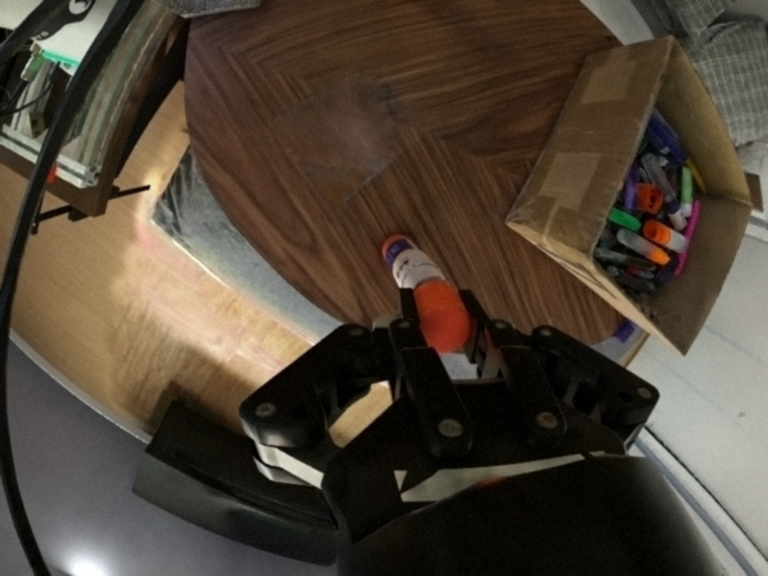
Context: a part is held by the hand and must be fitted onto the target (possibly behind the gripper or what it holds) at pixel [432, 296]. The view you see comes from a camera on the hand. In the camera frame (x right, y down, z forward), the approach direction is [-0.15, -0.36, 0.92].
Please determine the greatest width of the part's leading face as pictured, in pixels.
52 px

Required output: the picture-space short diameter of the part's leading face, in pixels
45 px

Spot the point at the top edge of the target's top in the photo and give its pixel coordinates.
(433, 275)

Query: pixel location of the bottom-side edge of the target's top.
(431, 316)

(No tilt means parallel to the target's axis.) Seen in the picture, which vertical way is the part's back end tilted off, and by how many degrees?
Down, 3°

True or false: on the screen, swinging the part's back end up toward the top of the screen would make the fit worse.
False

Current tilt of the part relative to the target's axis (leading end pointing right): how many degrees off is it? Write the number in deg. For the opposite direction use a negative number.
6

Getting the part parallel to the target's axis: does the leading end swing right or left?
left

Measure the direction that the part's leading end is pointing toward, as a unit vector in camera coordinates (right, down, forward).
[-0.04, -0.42, 0.91]

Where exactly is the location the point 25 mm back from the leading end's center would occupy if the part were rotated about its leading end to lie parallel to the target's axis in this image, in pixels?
(449, 327)

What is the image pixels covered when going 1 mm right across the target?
1.8

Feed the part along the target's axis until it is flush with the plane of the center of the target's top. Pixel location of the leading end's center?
(429, 297)
